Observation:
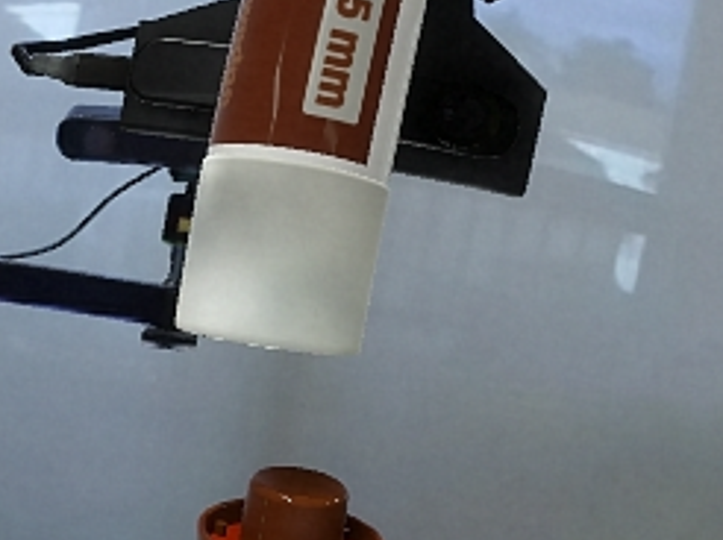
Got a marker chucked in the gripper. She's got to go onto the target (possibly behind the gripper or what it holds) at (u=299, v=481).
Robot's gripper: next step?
Tilt the marker's tail end 5° towards the camera, pivoting on its lower end. Move the marker 5.1 mm right and 1.1 mm towards the camera. Then push it straight on.
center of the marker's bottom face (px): (267, 340)
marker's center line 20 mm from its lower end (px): (305, 132)
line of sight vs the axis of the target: 71°
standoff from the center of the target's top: 13.1 mm
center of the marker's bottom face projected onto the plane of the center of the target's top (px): (248, 470)
